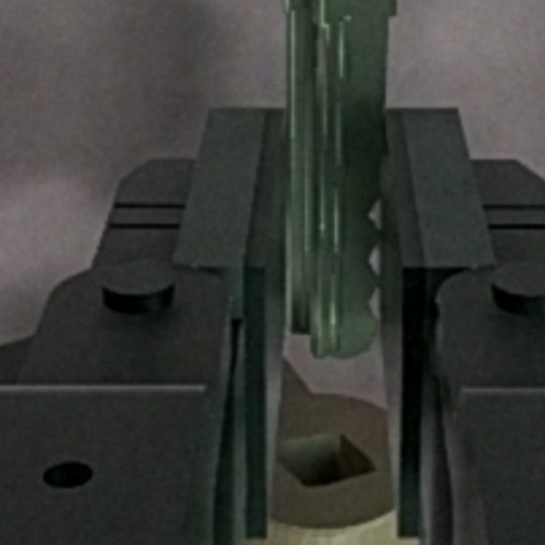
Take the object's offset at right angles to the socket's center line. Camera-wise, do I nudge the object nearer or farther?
nearer
